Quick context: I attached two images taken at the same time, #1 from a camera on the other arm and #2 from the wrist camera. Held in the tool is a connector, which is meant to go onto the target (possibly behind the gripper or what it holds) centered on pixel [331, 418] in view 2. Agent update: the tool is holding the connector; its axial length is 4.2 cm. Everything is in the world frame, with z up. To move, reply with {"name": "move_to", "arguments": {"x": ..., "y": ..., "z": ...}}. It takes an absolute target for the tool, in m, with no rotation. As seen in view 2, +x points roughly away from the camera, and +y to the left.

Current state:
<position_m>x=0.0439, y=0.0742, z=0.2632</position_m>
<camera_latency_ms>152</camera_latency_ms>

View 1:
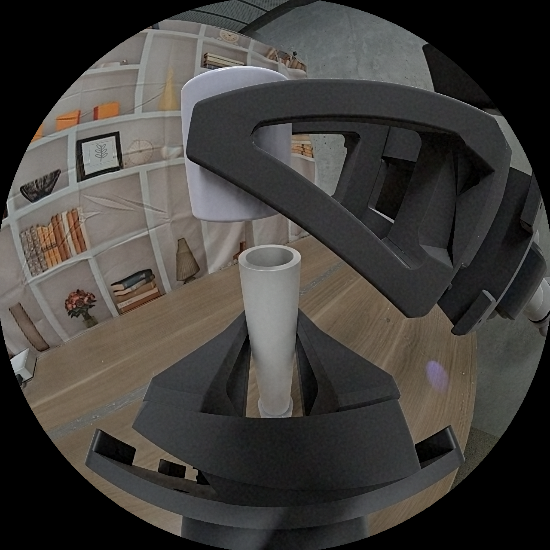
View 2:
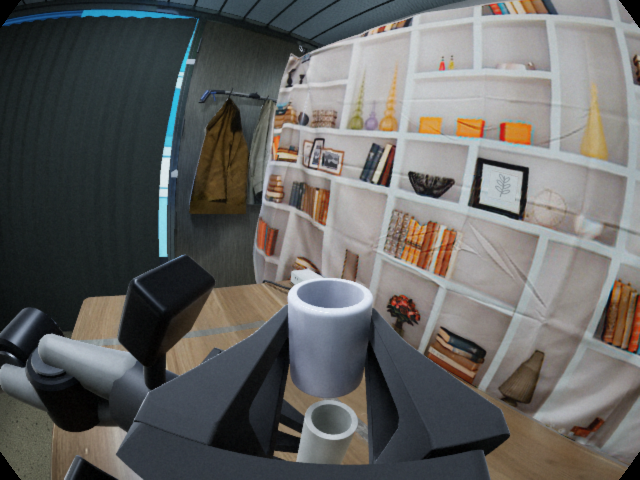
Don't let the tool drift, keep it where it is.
{"name": "move_to", "arguments": {"x": 0.0439, "y": 0.0742, "z": 0.2632}}
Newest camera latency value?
152 ms
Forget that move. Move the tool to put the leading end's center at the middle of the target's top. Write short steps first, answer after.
Now at x=0.0439, y=0.0742, z=0.2632
Move by x=-0.0095, y=-0.0059, z=-0.0219
x: 0.0439 - 0.0095 = 0.0344
y: 0.0742 - 0.0059 = 0.0683
z: 0.2632 - 0.0219 = 0.2413
Answer: {"name": "move_to", "arguments": {"x": 0.0344, "y": 0.0683, "z": 0.2413}}
